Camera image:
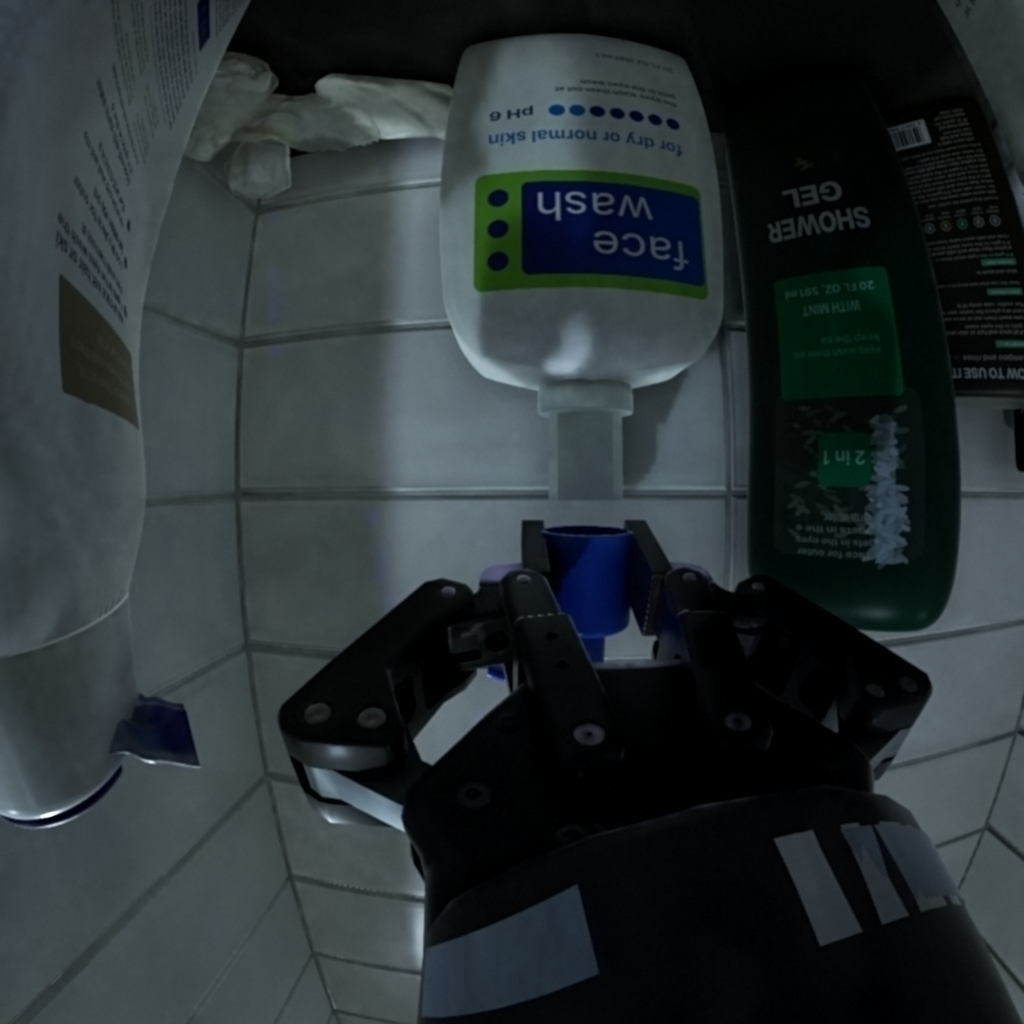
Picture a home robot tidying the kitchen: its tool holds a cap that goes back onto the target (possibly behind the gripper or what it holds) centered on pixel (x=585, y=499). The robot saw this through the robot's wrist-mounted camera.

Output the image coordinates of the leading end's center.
(586, 530)
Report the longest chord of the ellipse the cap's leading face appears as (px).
94 px
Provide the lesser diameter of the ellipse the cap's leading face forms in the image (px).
11 px
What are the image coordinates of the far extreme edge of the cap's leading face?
(586, 525)
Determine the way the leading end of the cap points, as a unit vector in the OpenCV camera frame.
[0.00, -1.00, -0.08]
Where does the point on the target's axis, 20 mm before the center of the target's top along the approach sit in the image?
(585, 557)
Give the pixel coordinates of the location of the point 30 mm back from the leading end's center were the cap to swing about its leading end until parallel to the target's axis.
(585, 622)
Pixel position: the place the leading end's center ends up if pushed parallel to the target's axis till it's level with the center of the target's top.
(586, 500)
